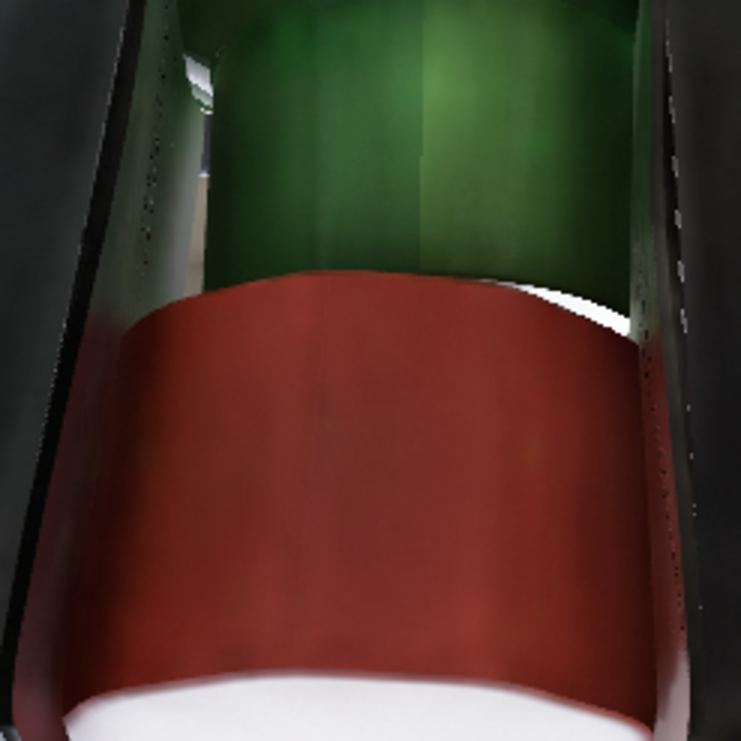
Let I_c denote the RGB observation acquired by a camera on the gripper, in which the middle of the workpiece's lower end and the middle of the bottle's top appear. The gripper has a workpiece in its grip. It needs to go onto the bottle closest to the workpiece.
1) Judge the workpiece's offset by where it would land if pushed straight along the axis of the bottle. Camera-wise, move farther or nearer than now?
Farther

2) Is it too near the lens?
Yes

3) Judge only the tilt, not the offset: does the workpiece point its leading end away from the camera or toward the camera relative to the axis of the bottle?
away

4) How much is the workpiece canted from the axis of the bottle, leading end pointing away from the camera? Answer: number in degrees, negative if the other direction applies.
5

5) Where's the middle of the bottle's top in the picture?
[429, 358]

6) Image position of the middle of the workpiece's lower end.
[382, 391]

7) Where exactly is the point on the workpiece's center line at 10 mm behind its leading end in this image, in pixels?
[369, 640]

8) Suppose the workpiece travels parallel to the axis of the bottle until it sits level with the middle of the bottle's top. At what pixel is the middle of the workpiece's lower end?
[384, 334]
